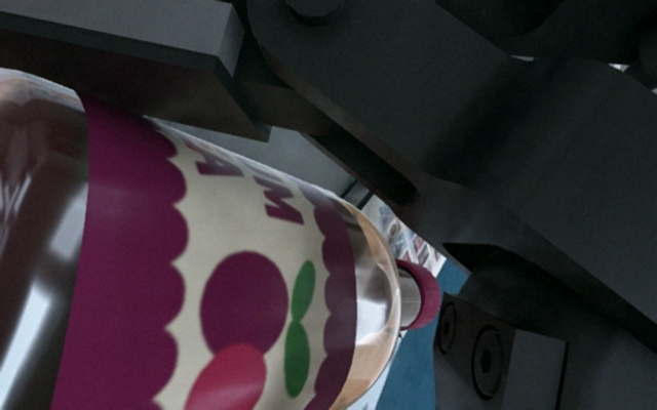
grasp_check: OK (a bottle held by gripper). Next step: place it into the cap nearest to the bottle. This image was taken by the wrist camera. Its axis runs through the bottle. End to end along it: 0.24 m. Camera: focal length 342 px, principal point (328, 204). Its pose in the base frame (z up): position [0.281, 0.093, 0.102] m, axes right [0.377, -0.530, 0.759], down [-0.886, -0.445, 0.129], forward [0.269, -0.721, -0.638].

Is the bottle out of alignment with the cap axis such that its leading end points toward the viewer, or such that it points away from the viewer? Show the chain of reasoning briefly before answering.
If it were straight, the bottle would be seen about 28° from end-on
It's seen about 26° from end-on
Its tail end leans 28 - 26 = 2° toward the viewer, so its leading end points away from the viewer
So: Away

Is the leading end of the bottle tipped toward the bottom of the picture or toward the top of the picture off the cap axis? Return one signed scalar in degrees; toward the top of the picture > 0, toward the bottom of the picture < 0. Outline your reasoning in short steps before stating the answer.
Leading end at (391, 298)
50 mm back along its center line: (319, 298)
If it were straight, that would be at (314, 298)
The difference has a component of 0.0 px toward the top of the picture
At about 3.36 px/mm, that's 0.0 / 3.36 = 0.0 mm
Its tail end leans asin(0.0 / 50) = 0° that way
So: 0

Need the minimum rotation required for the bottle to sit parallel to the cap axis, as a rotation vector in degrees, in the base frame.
[-2, -1, 1]

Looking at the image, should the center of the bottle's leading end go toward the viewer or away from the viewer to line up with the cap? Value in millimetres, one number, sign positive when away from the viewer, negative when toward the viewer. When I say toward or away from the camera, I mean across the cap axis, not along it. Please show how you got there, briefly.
Leading end at (391, 298), cap at (391, 293)
Gap along the axis ≈ 4.1 mm
Pushed straight in, it lands at (396, 298)
Its miss has a component of 4.8 px toward the viewer
Scale that way ≈ 2.08 px/mm
Offset = 4.8 / 2.08 = 2.3 mm
So: 2.3

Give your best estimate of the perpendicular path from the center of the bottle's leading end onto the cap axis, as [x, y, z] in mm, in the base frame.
[1.0, 0.2, -2.7]

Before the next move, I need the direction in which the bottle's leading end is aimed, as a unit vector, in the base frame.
[0.25, -0.97, -0.03]
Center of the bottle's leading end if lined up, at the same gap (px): (386, 293)
